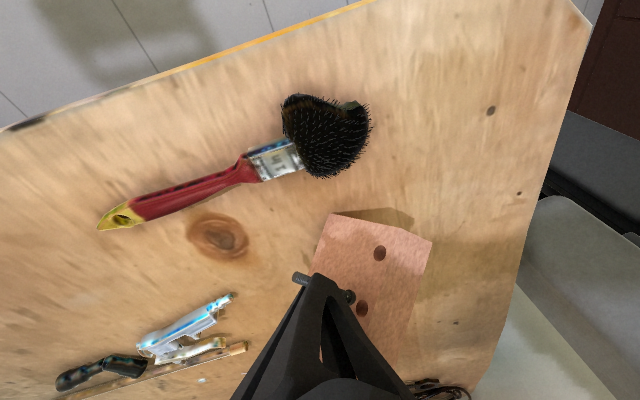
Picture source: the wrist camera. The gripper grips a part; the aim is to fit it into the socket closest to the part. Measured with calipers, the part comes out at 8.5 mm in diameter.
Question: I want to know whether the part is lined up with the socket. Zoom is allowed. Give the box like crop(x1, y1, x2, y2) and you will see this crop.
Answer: crop(310, 260, 410, 360)
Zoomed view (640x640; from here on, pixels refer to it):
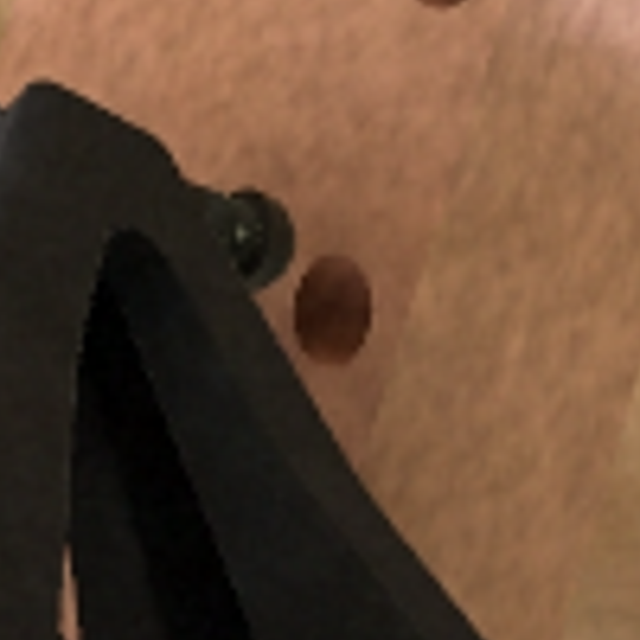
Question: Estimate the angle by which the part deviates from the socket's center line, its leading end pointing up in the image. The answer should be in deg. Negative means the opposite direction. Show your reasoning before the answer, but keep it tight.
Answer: Leading end at [271, 248]
10 mm back along its center line: [189, 216]
If it were straight, that would be at [188, 229]
The difference has a component of 13.1 px up in the image
At about 11.96 px/mm, that's 13.1 / 11.96 = 1.1 mm
Its rear end leans asin(1.1 / 10) = 6° that way, so its leading end points down in the image
=> -6
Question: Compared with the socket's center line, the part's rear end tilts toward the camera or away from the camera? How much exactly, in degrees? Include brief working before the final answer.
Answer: If it were straight, the part would be seen about 47° from end-on
It's seen about 49° from end-on
Its rear end leans 49 - 47 = 2° away from the camera, so its leading end points toward the camera
=> Away, 2°
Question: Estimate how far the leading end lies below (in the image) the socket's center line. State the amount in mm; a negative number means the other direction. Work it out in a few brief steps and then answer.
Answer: Leading end at [271, 248], socket at [331, 309]
Gap along the axis ≈ 12.2 mm
Pushed straight in, it lands at [365, 269]
Its miss has a component of 46.2 px up in the image
Scale that way ≈ 11.19 px/mm
Offset = 46.2 / 11.19 = 4.1 mm
=> -4.1
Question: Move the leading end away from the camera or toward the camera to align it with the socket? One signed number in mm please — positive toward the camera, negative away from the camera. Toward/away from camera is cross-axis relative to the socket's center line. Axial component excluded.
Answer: -3.6
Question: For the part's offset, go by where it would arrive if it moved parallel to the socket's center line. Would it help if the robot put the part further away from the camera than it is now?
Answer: Yes
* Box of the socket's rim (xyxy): [293, 251, 372, 369]
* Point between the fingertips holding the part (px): [63, 138]
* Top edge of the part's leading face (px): [282, 201]
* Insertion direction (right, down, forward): [0.79, 0.35, 0.51]
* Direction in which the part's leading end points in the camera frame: [0.78, 0.44, 0.45]
